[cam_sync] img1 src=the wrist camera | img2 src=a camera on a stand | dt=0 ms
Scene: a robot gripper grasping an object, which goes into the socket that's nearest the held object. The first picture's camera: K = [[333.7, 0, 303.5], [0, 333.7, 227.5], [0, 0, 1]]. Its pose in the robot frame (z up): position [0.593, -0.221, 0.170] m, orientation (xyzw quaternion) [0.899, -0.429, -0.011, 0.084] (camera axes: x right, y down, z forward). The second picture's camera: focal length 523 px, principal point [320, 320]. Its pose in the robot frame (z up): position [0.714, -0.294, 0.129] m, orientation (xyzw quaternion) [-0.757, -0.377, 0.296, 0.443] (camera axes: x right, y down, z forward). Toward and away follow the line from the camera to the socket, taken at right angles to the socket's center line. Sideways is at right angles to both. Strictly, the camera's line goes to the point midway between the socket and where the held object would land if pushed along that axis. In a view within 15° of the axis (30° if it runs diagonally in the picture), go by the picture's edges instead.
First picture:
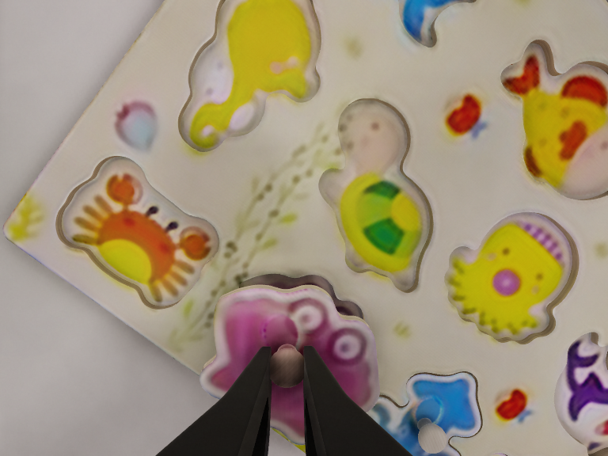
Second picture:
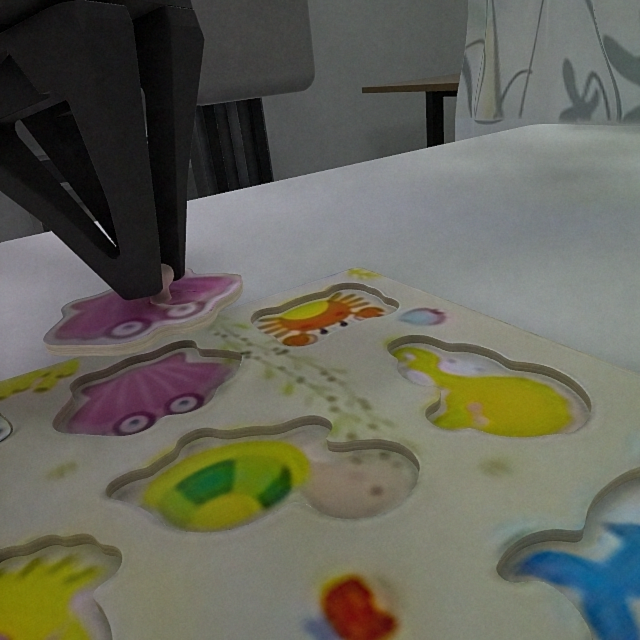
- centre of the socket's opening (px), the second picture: [152, 384]
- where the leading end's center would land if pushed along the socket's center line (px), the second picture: [170, 380]
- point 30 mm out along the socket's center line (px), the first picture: [302, 375]
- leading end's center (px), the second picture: [150, 312]
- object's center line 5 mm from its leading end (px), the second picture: [147, 298]
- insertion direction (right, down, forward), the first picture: [-0.05, -0.16, 0.99]
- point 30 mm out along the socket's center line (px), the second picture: [129, 308]
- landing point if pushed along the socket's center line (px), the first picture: [291, 323]
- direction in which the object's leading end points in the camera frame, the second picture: [0.12, 0.89, 0.43]
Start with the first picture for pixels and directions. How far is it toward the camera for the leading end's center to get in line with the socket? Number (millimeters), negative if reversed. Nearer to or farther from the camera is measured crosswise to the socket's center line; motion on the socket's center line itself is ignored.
-5.4
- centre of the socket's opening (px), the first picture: [299, 334]
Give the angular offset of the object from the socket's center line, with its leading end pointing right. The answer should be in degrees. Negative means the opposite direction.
0
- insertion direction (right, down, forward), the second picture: [0.11, 0.90, 0.43]
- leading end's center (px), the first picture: [293, 357]
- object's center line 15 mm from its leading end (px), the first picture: [294, 384]
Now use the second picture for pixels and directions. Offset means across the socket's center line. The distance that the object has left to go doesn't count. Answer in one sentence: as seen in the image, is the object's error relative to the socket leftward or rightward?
Its error is rightward.
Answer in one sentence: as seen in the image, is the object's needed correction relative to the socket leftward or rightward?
Its needed correction is leftward.
